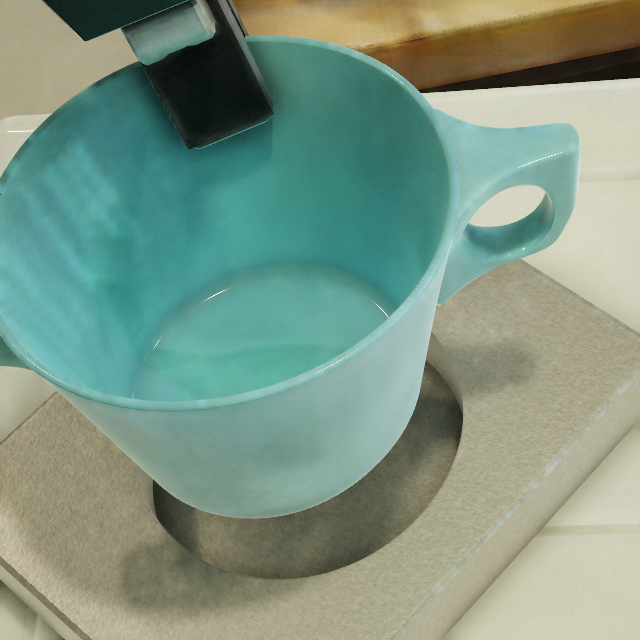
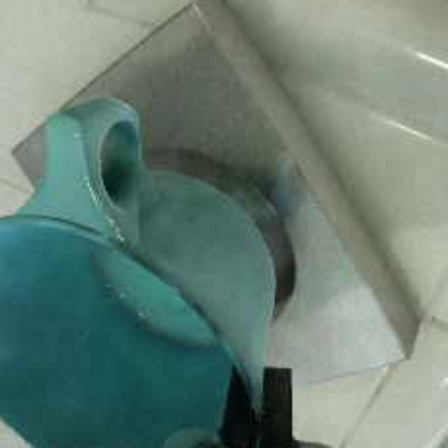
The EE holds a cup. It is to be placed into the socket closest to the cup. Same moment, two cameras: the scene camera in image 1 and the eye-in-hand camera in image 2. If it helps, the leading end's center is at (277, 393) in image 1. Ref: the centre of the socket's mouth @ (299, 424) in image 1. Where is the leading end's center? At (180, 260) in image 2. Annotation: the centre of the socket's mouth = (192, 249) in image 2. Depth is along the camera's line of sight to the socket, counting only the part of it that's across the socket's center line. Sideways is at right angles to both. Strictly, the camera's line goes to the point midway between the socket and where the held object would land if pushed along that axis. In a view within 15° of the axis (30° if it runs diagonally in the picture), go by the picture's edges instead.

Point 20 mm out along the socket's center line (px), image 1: (285, 379)
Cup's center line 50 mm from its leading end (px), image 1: (235, 252)
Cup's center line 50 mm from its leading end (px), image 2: (108, 353)
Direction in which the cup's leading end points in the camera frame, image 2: [0.36, -0.51, 0.78]
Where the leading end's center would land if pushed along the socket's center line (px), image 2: (196, 243)
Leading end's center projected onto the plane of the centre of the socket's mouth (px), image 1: (285, 420)
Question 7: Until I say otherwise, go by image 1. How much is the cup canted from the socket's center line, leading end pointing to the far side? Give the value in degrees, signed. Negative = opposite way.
-4
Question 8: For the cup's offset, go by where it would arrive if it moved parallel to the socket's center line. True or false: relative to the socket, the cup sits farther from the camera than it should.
True
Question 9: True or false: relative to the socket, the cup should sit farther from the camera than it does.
False
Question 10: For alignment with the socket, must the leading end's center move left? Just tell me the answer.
No
